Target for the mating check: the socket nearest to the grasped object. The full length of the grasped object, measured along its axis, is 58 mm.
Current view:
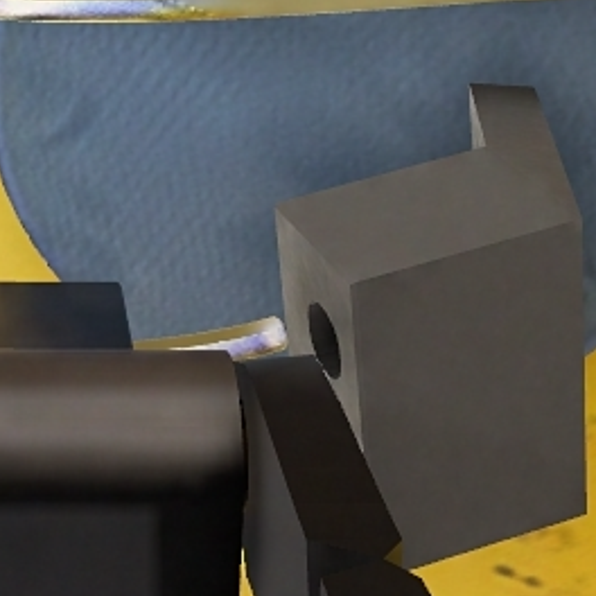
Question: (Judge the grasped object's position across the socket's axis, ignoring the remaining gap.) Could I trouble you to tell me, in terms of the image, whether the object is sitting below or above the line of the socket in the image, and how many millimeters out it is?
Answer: Above, 1.7 mm
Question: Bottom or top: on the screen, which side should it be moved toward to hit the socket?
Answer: bottom
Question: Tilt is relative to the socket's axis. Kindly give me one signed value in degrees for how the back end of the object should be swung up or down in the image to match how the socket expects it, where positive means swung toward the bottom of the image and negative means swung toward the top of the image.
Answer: +8°
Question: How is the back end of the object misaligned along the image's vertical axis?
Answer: Tilted up
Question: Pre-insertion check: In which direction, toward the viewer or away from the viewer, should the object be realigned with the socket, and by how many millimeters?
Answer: Toward the viewer, 2.0 mm
